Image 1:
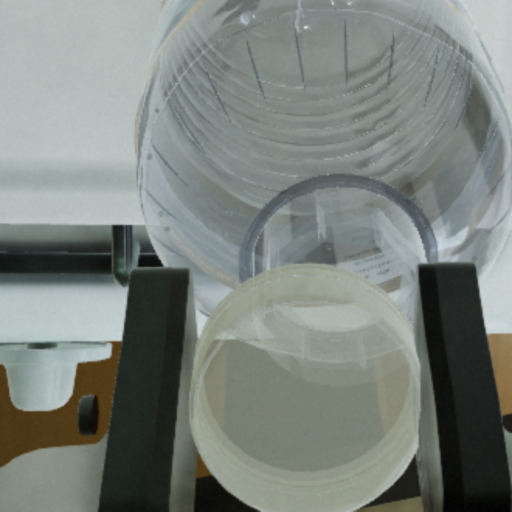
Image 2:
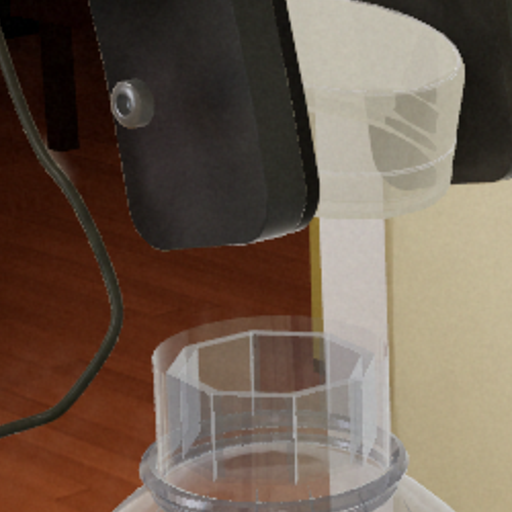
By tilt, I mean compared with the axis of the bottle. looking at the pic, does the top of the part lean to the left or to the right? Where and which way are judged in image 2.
right
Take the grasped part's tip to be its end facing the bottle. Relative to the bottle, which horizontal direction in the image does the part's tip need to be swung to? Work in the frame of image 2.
Right
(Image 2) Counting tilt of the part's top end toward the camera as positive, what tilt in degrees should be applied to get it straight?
-10°
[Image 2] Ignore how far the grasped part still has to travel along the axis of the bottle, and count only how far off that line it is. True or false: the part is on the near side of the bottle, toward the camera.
False
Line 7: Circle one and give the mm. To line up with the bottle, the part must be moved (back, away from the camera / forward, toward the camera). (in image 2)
Forward, toward the camera, 1.9 mm
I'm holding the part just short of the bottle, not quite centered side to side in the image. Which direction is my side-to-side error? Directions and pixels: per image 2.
Rightward.
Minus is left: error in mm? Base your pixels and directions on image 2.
5.6 mm
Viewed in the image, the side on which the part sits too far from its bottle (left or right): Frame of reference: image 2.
Right
